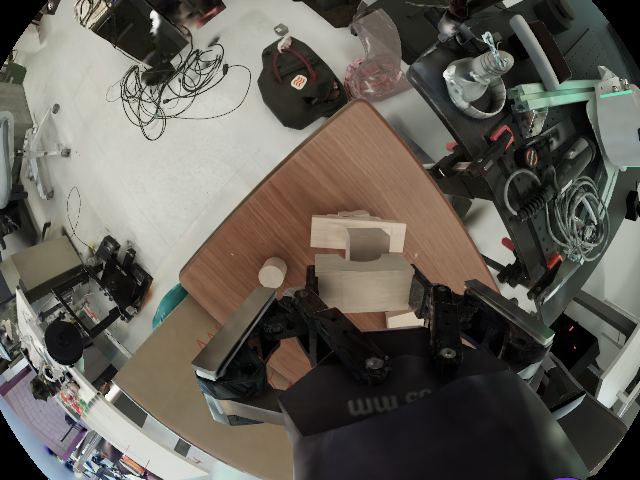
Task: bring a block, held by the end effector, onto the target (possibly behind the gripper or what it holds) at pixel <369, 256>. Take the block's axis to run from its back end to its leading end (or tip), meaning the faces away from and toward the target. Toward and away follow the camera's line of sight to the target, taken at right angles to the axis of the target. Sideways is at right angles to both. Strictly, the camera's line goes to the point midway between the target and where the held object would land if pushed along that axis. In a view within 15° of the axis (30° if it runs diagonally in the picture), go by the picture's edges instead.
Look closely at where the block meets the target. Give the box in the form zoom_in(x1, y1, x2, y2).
zoom_in(290, 200, 440, 350)
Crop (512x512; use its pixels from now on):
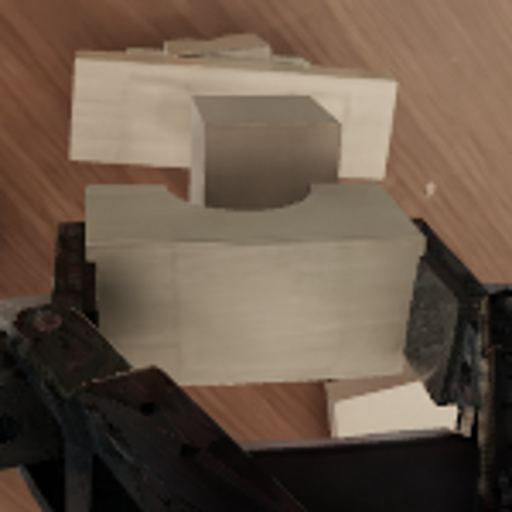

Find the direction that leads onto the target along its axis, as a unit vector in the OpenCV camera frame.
[0.01, -0.25, 0.97]

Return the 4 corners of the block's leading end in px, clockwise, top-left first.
(85, 184), (378, 181), (362, 305), (85, 312)

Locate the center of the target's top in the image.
(271, 193)

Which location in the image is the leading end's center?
(232, 248)

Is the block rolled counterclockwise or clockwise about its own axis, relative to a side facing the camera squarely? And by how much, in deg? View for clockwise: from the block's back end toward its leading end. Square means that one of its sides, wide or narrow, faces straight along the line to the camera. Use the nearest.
clockwise, 23°

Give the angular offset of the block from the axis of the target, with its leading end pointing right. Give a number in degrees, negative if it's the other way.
0

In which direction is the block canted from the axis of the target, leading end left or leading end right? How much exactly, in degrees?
0°

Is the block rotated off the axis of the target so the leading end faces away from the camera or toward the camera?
toward

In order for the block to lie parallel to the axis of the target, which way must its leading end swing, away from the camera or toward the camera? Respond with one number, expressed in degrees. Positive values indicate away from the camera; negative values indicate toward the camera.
+3

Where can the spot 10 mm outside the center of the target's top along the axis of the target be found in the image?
(280, 209)

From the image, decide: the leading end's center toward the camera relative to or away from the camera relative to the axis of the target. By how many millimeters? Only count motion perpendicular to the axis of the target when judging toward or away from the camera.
away, 6.6 mm

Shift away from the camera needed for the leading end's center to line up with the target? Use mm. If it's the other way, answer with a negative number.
-6.6

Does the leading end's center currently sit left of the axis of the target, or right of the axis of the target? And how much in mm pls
left, 12.2 mm

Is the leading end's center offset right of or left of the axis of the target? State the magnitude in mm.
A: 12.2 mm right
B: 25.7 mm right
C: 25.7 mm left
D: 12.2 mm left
D

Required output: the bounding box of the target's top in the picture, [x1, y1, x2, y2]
[199, 122, 344, 262]

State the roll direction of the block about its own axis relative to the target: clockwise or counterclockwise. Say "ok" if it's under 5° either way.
ok

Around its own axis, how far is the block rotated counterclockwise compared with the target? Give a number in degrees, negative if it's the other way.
-1

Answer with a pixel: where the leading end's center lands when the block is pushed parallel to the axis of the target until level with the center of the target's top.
(230, 244)

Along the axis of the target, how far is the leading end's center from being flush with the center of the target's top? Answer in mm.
2.5 mm

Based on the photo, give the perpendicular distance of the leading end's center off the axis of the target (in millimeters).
13.9 mm
